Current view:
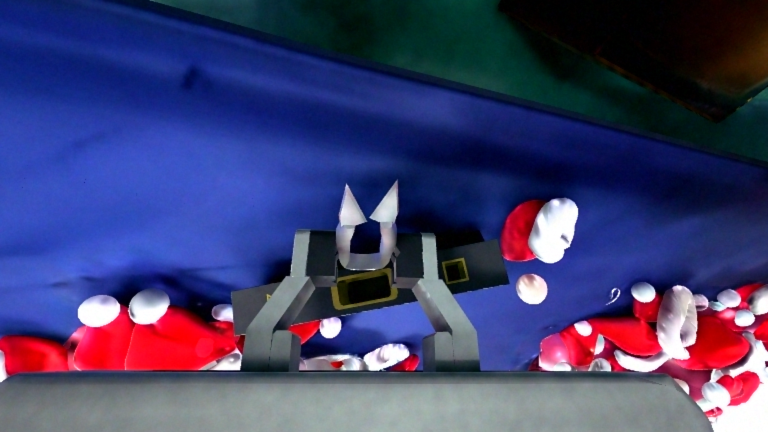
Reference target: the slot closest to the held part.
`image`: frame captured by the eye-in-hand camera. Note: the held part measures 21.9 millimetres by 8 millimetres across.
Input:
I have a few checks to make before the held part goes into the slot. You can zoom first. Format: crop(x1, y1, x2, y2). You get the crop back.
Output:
crop(280, 170, 440, 330)
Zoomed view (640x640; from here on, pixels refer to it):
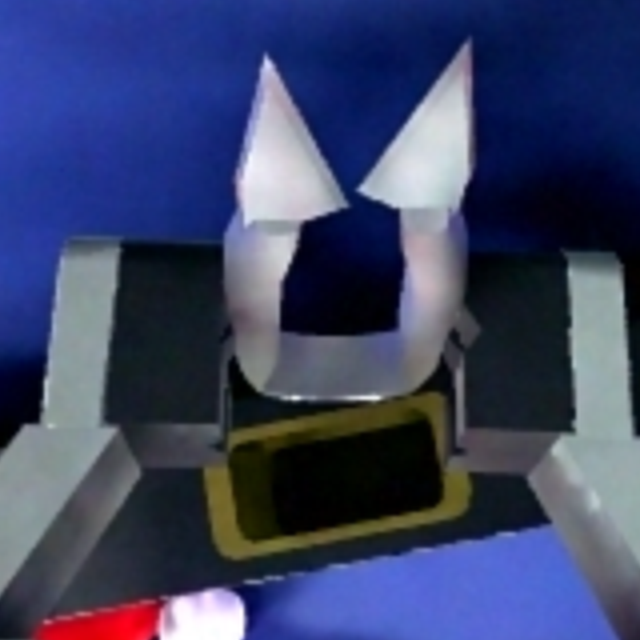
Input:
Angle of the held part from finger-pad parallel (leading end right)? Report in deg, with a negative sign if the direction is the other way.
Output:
0
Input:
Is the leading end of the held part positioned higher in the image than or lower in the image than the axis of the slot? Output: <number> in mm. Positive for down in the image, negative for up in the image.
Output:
-12.8
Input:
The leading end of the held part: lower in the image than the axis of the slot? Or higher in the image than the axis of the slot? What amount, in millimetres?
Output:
Higher, 12.8 mm
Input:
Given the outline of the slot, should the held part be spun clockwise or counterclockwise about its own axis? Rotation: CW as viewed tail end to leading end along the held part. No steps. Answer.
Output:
Counterclockwise
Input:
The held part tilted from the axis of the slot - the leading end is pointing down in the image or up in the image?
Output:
Down
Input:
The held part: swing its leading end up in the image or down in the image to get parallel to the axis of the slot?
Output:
Up
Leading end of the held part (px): x=335, y=369
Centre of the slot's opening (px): x=334, y=475
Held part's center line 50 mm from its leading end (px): x=345, y=269
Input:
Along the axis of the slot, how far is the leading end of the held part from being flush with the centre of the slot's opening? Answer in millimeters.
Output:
Can't tell exactly when looking along the axis: about 0 to 13 mm. A look from the side would settle it.
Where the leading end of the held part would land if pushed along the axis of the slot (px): x=342, y=372
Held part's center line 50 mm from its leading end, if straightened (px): x=238, y=319
